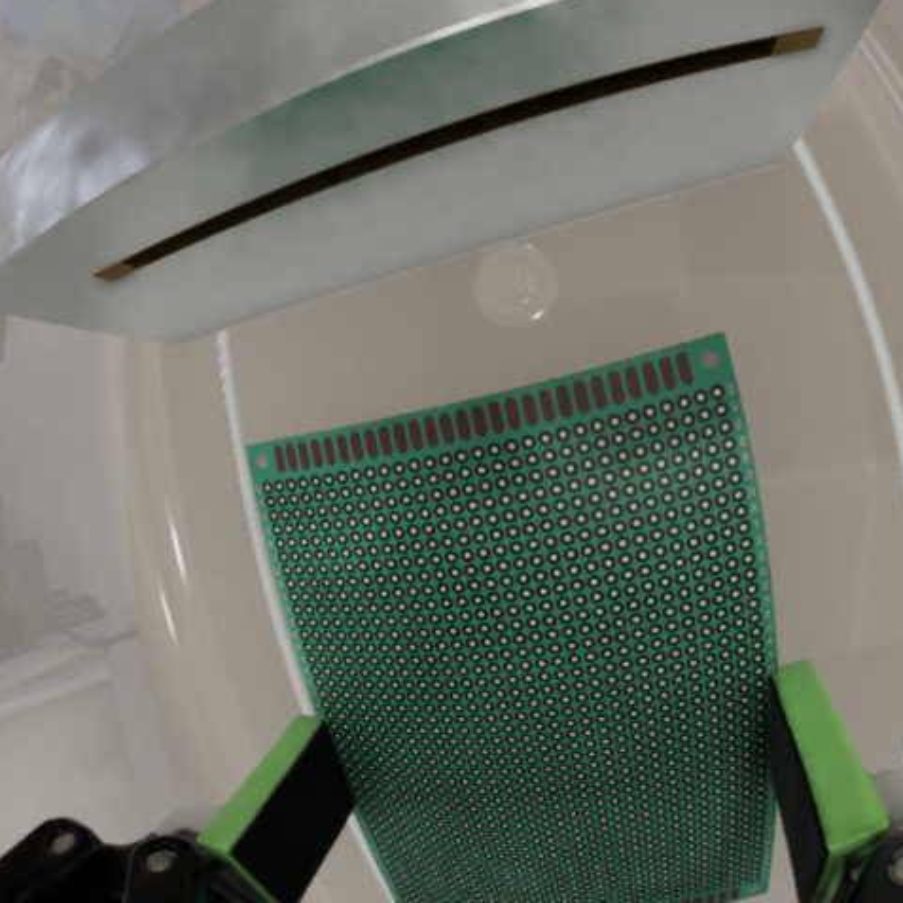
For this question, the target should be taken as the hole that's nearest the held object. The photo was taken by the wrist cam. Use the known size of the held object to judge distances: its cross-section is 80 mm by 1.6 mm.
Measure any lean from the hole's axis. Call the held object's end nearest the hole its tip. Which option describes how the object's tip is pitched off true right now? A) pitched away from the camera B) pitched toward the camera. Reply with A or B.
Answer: B

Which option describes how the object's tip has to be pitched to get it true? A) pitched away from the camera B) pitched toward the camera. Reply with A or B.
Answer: A

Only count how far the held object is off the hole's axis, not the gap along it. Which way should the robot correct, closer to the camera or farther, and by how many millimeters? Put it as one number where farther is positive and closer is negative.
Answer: -32 mm

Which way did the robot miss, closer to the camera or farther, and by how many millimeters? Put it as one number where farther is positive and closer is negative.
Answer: +32 mm

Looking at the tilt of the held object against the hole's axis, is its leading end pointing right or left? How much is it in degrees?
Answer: 0 degrees

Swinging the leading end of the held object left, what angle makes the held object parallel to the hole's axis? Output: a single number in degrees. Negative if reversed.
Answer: 0

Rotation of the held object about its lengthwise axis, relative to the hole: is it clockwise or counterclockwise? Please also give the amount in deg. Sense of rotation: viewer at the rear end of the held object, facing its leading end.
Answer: counterclockwise, 1 degree

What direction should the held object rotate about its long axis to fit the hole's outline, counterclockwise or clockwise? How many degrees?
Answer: clockwise, 1 degree

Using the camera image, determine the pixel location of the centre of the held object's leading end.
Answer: (459, 401)

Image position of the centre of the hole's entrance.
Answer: (407, 149)

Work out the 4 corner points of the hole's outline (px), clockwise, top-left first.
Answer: (120, 262), (777, 36), (770, 55), (138, 268)

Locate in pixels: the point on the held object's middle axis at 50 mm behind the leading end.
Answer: (525, 695)

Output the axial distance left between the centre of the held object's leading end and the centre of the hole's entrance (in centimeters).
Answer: 2.4 cm

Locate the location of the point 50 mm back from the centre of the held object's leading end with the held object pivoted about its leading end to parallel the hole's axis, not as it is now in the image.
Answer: (524, 700)

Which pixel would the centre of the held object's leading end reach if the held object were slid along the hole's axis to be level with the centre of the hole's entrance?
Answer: (426, 250)
